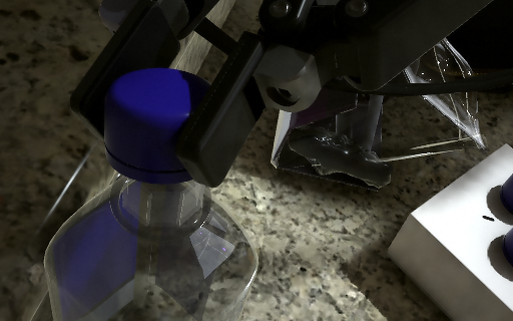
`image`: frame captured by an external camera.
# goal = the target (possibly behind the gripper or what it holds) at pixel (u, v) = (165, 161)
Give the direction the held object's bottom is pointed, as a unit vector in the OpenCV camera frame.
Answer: [-0.11, 0.83, 0.54]

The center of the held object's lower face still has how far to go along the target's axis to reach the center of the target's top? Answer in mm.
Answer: 7 mm

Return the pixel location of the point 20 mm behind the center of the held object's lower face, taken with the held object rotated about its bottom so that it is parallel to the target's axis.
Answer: (166, 102)

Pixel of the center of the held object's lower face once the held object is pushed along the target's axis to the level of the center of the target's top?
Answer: (160, 168)

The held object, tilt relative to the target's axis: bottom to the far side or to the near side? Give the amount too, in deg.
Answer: near side, 18°

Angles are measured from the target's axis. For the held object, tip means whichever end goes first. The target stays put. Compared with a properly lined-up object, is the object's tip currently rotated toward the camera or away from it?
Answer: The tip is rotated 18° toward the camera.

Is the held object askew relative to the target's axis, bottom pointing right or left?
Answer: right

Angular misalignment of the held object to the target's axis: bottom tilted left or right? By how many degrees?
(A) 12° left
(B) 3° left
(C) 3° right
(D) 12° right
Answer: C

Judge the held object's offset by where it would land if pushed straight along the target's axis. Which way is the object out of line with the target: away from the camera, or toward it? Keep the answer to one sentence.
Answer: It is out of line toward the camera.
